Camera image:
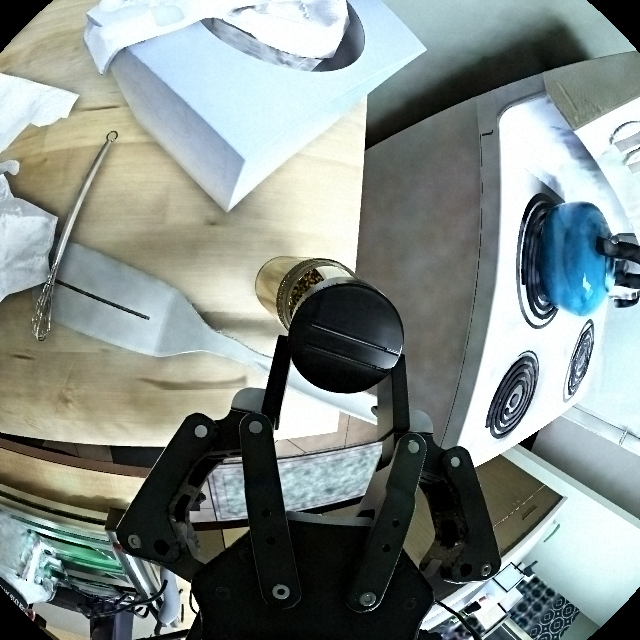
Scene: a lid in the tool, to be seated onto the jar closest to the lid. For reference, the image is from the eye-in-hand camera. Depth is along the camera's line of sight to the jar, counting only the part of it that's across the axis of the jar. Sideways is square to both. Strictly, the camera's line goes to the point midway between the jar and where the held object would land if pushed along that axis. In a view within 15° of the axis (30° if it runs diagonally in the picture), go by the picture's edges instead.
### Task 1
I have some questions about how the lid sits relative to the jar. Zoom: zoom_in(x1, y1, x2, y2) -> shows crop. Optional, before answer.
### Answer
zoom_in(230, 240, 460, 470)
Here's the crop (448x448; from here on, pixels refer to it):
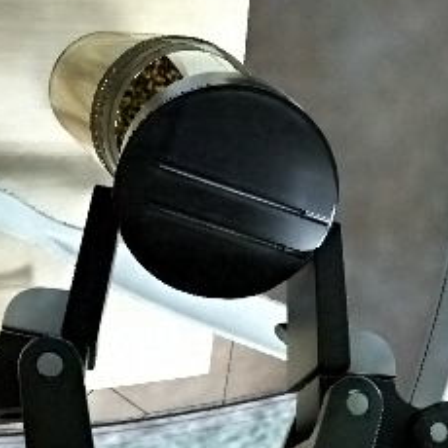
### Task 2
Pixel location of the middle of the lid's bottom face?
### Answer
(220, 171)
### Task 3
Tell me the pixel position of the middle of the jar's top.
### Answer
(191, 127)
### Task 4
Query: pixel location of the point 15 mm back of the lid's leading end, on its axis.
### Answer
(226, 192)
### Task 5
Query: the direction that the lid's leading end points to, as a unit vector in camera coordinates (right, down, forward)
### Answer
[-0.01, -0.27, 0.96]
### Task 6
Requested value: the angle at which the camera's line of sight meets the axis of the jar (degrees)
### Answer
25 deg
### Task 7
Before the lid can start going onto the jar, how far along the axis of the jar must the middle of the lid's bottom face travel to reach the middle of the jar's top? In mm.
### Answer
12.6 mm
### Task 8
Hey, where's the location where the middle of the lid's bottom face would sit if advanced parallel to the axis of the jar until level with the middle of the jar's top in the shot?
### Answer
(199, 160)
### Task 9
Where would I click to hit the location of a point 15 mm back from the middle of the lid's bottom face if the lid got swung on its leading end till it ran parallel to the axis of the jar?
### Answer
(249, 188)
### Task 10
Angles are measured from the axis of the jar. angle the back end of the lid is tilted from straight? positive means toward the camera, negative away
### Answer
+17°
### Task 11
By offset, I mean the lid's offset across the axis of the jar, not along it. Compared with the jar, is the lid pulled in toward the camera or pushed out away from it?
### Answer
Pushed out
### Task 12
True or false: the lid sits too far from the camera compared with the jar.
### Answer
True
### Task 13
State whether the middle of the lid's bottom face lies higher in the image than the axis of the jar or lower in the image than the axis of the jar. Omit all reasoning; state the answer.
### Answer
lower
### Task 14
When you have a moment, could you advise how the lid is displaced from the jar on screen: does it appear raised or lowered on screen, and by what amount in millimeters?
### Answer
Lowered, 6.5 mm
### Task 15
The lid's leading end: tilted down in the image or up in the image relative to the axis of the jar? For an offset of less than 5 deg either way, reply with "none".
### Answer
up
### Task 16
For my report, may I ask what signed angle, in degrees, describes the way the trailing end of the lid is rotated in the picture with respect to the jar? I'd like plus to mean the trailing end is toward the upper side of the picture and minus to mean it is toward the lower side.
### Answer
-12°
